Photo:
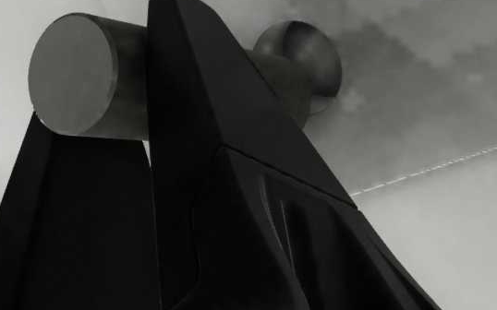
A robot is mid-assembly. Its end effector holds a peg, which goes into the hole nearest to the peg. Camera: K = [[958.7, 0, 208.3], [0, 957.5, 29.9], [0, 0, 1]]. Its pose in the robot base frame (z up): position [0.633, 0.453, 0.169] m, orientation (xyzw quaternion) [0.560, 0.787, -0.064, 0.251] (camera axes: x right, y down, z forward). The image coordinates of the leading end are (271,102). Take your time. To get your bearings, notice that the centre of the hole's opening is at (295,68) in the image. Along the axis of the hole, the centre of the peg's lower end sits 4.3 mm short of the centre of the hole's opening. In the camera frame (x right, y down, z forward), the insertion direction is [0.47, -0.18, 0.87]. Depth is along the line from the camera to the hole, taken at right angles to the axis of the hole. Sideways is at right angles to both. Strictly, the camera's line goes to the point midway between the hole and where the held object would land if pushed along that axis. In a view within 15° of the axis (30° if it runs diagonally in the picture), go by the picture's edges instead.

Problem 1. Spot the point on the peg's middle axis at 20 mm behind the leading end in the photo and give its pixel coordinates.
(202,92)
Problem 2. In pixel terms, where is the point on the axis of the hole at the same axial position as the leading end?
(285,74)
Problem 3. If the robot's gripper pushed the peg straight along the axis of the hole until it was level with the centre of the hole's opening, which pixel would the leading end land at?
(281,96)
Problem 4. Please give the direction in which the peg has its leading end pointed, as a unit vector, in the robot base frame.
[0.24, 0.24, -0.94]
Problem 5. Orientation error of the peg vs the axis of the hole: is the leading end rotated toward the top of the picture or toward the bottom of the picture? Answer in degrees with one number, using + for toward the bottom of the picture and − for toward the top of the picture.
20
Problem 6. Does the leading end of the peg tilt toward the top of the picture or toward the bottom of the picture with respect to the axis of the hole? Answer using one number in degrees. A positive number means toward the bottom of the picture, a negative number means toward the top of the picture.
20
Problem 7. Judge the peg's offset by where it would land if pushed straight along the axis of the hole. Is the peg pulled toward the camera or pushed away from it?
pushed
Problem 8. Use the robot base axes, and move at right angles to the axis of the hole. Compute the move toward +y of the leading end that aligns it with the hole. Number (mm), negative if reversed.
0.9
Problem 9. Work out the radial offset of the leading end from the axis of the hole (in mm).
5.9
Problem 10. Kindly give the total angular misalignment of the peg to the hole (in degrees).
20
